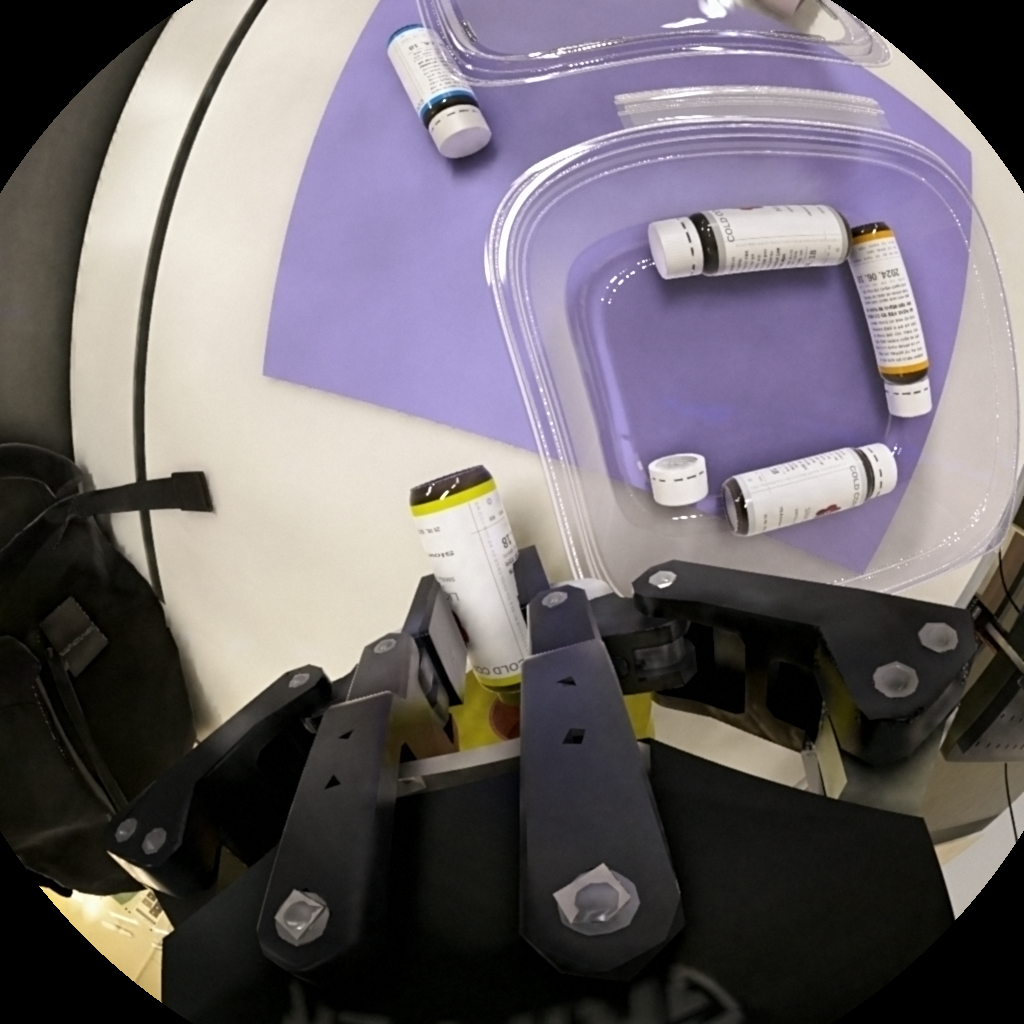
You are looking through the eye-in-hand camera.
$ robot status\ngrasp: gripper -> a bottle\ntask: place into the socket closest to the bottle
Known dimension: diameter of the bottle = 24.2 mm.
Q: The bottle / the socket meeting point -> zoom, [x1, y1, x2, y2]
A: [360, 410, 820, 870]
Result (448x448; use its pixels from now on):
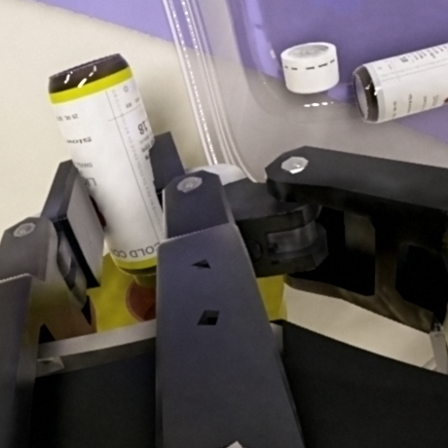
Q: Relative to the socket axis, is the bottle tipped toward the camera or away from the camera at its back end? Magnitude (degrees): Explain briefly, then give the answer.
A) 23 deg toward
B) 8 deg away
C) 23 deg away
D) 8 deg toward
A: Leading end at (158, 272)
50 mm back along its center line: (107, 132)
If it were straight, that would be at (111, 138)
The difference has a component of 8.7 px away from the camera
At about 1.31 px/mm, that's 8.7 / 1.31 = 6.6 mm
Its back end leans asin(6.6 / 50) = 8° that way, so its leading end points toward the camera
=> B
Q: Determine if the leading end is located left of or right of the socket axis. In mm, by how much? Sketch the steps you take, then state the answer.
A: Leading end at (158, 272), socket at (171, 289)
Gap along the axis ≈ 10.0 mm
Pushed straight in, it lands at (166, 292)
Its miss has a component of 5.3 px left
Scale that way ≈ 2.95 px/mm
Offset = 5.3 / 2.95 = 1.8 mm
=> Left, 1.8 mm
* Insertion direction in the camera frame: [0.26, 0.91, 0.31]
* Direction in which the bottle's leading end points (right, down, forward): [0.30, 0.94, 0.18]
